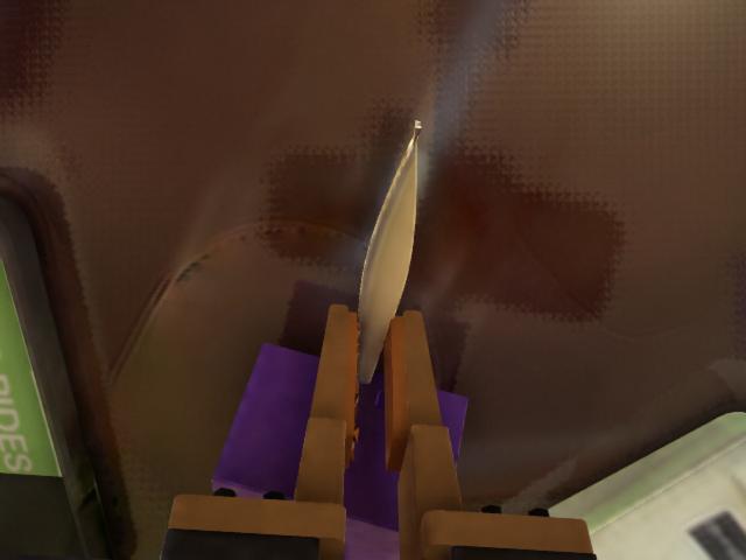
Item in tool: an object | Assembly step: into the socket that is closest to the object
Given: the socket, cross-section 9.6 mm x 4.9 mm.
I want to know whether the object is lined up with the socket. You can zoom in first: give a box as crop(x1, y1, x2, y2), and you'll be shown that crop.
crop(260, 240, 460, 440)
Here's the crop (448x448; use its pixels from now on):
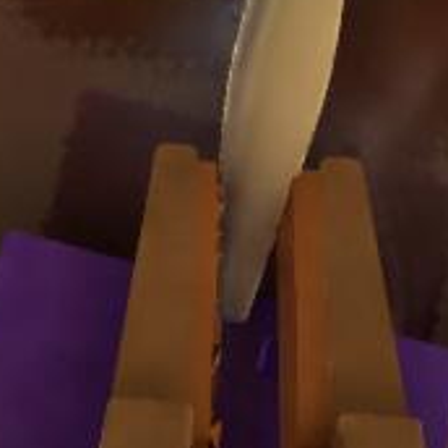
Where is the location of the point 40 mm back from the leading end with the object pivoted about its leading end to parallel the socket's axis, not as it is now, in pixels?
(276, 107)
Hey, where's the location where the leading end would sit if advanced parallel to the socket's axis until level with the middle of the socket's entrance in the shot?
(222, 329)
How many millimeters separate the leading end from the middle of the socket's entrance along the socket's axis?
3.1 mm
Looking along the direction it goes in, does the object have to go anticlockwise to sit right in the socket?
No
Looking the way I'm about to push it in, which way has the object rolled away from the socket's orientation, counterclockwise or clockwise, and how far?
Counterclockwise, 9°.
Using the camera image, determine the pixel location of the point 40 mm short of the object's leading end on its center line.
(292, 15)
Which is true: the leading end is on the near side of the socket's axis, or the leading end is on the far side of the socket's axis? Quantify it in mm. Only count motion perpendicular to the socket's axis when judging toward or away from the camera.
Far side, 1.5 mm
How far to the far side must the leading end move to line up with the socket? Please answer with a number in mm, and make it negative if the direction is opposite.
-1.5
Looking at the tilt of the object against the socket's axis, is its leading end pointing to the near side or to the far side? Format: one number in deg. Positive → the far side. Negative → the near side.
-18
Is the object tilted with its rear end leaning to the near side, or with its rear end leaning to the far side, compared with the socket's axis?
Far side
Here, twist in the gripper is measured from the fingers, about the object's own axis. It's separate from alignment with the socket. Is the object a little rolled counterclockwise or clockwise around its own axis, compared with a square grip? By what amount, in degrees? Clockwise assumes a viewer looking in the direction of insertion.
Clockwise, 2 deg
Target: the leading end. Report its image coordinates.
(225, 315)
